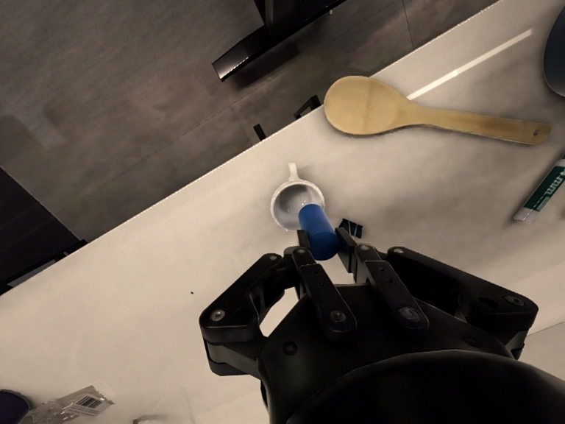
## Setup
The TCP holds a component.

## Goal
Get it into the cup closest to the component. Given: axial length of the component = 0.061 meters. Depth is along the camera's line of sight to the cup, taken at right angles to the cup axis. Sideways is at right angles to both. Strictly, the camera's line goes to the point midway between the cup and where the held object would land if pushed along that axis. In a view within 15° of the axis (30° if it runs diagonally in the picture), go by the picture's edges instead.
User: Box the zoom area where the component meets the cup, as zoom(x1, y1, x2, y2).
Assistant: zoom(260, 130, 400, 270)
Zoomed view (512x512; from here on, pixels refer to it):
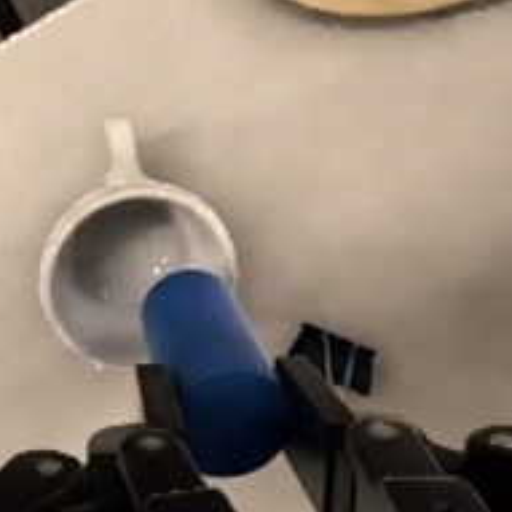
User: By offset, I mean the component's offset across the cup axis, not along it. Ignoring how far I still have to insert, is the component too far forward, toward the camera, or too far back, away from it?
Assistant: It's too far back.
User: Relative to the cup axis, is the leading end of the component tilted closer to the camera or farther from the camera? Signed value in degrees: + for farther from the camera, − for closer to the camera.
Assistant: -2
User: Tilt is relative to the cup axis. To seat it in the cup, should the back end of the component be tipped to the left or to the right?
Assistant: right
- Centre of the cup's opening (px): (141,287)
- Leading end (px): (187,313)
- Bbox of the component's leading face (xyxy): [140, 268, 235, 355]
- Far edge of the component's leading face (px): (205,351)
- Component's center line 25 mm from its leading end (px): (202,352)
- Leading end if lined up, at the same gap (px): (144,296)
